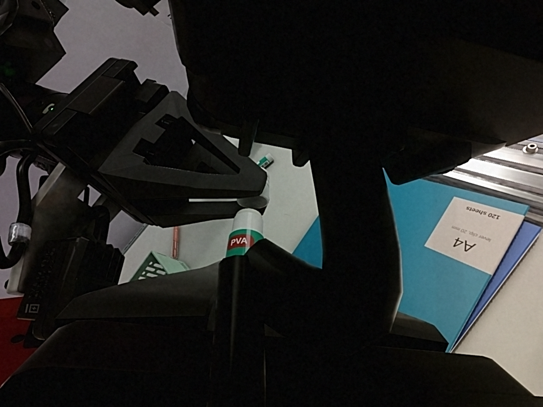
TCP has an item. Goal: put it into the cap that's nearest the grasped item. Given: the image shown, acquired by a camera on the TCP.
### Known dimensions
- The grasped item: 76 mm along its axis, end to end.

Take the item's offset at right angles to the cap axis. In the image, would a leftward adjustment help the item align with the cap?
No

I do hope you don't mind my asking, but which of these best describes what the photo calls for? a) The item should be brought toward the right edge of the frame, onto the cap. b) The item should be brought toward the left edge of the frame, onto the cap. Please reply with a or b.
a

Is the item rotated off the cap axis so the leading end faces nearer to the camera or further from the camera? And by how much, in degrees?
Further, 14°

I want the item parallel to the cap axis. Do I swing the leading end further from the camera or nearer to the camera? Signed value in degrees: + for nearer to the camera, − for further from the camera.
14

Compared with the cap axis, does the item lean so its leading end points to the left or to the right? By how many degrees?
Right, 2°
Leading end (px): (249, 216)
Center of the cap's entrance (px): (252, 201)
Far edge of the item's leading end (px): (248, 224)
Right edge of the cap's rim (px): (267, 202)
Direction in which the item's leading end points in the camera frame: [0.02, -0.74, 0.68]
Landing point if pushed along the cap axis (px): (250, 201)
